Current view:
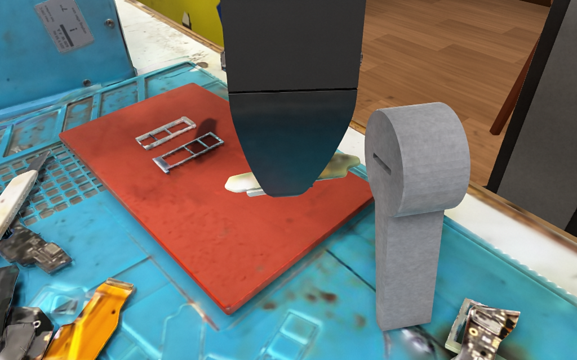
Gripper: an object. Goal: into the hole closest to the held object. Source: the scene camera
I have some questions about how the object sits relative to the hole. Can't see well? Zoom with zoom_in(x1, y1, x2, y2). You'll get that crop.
zoom_in(180, 10, 440, 270)
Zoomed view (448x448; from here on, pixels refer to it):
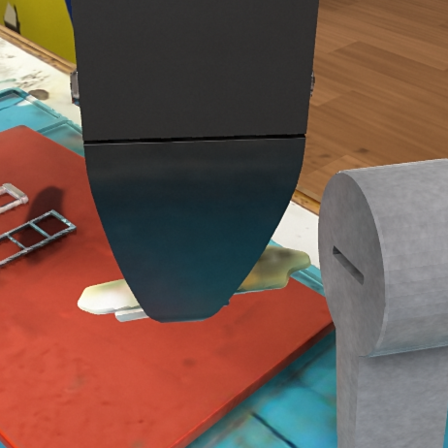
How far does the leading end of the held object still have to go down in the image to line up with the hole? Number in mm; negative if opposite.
+2
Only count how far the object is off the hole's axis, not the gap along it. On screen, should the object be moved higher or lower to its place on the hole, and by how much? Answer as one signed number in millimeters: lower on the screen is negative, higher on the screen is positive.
-2 mm
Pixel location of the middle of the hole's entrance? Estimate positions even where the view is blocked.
(347, 265)
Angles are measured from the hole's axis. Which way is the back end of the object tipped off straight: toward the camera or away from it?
The back end is tipped away from the camera.
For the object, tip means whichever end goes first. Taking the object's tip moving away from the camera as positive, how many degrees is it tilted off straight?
-2°
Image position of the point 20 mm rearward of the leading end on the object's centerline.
(210, 280)
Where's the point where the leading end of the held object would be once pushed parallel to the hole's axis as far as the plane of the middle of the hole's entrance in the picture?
(339, 253)
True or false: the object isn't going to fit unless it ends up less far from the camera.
True
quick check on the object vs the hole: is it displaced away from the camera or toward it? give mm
away from the camera, 4 mm
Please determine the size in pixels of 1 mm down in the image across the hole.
5.3
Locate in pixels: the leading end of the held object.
(310, 257)
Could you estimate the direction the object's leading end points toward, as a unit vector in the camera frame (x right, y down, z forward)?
[0.97, -0.22, 0.08]
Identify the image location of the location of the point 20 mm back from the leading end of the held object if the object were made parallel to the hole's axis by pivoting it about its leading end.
(208, 270)
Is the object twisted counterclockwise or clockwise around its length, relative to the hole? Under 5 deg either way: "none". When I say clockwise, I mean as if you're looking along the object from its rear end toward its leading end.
Clockwise
